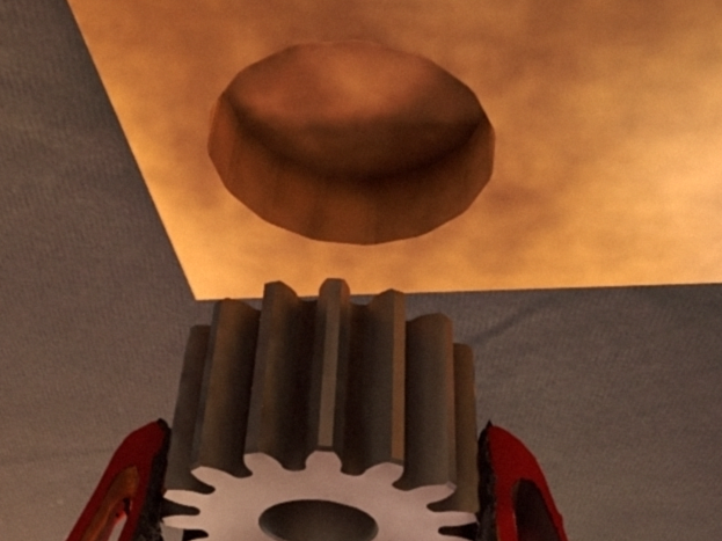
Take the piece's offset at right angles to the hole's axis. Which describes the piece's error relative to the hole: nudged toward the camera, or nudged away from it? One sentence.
It's nudged away from the camera.
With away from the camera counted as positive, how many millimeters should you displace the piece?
-16 mm
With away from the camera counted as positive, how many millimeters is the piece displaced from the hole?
16 mm
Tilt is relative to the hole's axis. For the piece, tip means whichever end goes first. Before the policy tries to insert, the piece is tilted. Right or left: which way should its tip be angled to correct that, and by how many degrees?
Right, 2 degrees
